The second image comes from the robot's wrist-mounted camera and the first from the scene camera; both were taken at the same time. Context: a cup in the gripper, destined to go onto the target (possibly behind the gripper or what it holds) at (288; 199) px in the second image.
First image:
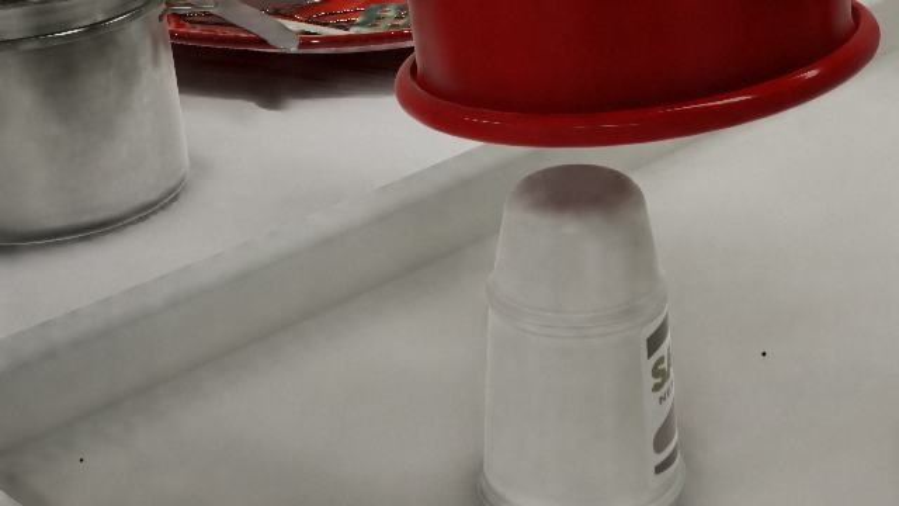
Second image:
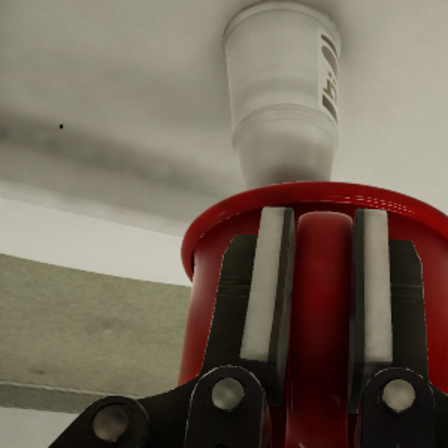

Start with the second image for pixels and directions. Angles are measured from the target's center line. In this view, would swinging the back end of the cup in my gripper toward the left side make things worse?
Yes
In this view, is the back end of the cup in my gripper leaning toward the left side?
Yes
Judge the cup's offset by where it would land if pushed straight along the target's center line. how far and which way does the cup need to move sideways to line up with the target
12.3 mm left
